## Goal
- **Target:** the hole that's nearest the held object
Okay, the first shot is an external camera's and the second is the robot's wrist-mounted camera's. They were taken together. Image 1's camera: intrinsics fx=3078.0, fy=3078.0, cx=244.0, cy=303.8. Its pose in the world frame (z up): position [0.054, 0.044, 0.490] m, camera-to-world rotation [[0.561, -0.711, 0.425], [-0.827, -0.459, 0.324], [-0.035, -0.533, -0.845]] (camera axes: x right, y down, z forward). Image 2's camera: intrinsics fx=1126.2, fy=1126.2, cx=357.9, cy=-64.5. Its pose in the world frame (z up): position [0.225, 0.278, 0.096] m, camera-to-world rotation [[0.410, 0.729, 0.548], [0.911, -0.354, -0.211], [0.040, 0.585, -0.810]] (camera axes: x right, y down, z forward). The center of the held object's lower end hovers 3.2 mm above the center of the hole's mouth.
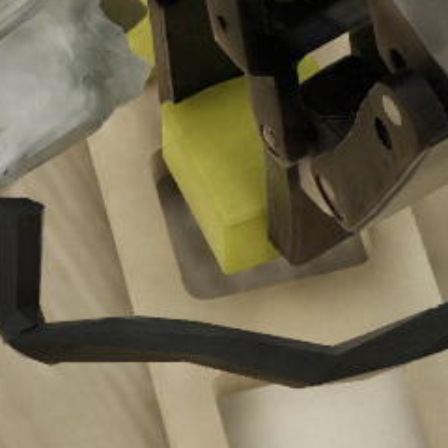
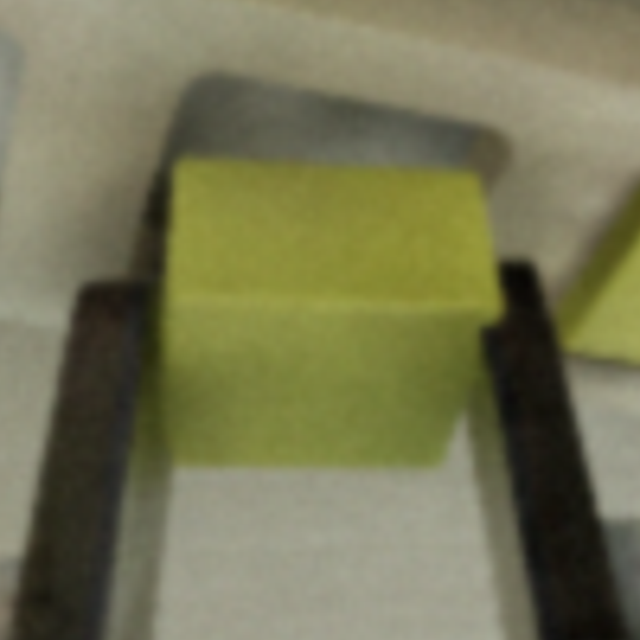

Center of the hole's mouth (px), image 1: (260, 205)
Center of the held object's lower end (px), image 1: (268, 190)
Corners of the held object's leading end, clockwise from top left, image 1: (161, 156), (309, 106), (377, 225), (225, 279)
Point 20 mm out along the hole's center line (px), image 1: (256, 143)
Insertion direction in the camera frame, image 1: [0.04, 0.53, 0.85]
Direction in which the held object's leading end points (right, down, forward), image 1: [0.00, 0.57, 0.82]
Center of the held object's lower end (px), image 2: (312, 251)
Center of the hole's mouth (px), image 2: (312, 216)
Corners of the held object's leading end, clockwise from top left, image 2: (175, 151), (480, 166), (426, 333), (163, 326)
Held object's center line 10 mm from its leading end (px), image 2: (315, 334)
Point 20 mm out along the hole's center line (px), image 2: (313, 381)
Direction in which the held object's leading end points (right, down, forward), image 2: [-0.06, -0.63, 0.78]
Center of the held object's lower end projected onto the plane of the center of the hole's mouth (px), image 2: (312, 227)
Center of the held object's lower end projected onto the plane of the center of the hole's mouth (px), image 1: (268, 200)
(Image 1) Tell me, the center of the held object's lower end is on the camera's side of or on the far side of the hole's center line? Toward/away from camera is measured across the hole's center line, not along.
Far side
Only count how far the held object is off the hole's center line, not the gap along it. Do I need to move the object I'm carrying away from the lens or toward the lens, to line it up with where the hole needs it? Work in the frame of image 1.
I need to move it toward the lens.
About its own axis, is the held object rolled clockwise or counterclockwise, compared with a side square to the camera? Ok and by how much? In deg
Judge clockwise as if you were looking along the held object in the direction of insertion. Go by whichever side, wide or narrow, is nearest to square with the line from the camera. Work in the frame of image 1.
24.2° counterclockwise
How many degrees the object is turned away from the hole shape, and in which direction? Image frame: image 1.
9.6° counterclockwise
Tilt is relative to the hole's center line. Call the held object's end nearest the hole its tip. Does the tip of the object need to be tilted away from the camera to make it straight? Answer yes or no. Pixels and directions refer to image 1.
yes
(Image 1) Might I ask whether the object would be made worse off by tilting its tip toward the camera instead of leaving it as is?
Yes
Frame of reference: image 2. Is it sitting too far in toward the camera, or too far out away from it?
Too far out away from it
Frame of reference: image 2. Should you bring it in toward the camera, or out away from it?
In toward the camera
